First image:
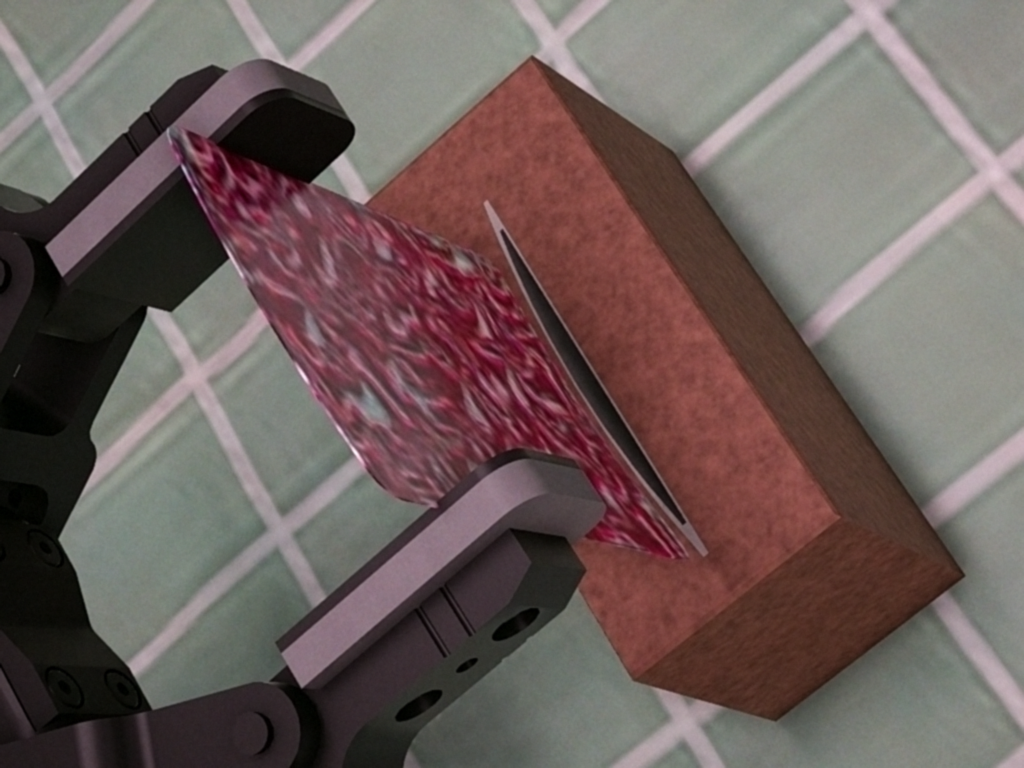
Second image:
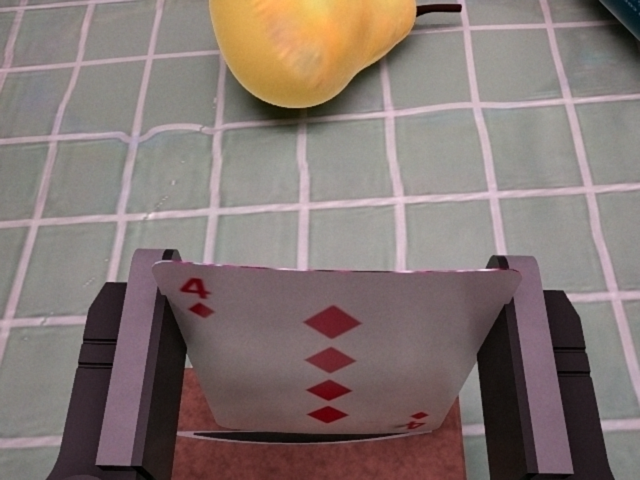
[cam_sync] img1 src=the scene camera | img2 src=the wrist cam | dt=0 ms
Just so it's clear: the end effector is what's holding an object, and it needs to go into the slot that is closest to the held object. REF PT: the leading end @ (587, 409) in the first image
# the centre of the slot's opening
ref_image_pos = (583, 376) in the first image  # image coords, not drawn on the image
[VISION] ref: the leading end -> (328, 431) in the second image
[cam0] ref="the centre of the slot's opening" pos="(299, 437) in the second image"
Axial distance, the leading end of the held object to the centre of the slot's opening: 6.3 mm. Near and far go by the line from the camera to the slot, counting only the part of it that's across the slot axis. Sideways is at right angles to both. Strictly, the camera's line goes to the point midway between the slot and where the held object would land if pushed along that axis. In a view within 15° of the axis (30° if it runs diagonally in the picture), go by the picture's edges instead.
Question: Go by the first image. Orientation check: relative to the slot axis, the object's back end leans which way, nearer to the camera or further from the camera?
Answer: Nearer

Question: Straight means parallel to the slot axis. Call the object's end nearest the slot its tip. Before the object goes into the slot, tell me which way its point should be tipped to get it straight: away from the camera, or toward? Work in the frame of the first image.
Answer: Toward

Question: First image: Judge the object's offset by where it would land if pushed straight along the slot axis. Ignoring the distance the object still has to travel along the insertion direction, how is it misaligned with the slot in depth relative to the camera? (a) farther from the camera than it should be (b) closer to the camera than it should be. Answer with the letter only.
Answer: b

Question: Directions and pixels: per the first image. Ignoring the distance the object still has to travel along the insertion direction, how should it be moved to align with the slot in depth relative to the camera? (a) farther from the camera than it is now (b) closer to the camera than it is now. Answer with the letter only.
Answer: a

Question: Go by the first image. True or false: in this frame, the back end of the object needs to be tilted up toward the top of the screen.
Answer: True

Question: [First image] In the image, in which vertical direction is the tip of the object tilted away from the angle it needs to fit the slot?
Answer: Up
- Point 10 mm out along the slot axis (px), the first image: (550, 360)
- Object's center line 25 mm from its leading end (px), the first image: (508, 383)
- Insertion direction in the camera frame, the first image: [0.50, 0.23, 0.83]
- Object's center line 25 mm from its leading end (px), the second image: (329, 399)
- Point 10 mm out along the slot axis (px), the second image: (294, 426)
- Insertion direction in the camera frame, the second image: [0.10, 0.52, 0.85]
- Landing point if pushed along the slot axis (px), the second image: (330, 437)
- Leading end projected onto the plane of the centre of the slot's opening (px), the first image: (608, 419)

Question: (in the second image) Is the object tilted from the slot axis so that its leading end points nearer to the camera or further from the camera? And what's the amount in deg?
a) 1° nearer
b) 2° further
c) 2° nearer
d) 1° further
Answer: b

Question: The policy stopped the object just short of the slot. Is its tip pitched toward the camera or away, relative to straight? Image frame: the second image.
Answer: Its tip is pitched away from the camera.
